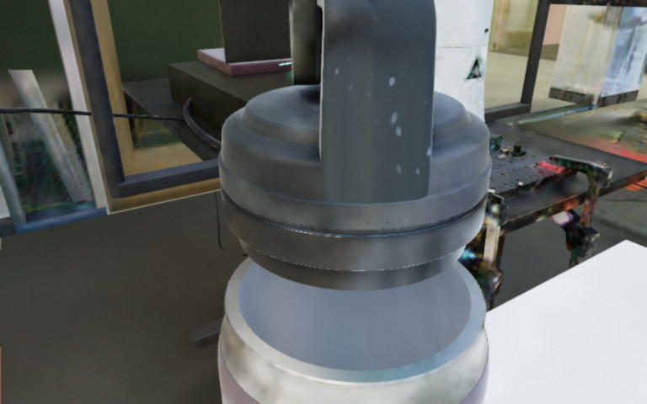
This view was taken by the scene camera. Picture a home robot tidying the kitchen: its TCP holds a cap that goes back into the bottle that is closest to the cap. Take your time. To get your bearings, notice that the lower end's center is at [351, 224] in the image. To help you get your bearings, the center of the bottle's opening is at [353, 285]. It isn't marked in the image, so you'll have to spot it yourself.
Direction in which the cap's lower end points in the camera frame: [0.00, 0.91, 0.42]

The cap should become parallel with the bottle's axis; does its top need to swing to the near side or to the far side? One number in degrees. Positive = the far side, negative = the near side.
0
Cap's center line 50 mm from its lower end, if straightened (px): [355, 58]
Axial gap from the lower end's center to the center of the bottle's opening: 16 mm
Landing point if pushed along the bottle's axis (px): [349, 268]
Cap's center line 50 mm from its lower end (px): [355, 59]

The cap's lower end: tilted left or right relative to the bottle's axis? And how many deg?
0°

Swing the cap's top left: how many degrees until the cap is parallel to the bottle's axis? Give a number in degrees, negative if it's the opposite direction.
0
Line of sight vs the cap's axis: 62°

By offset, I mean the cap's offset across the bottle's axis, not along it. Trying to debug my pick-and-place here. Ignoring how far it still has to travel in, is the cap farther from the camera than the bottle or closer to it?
Farther

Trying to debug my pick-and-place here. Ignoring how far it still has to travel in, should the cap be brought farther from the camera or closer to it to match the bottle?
Closer
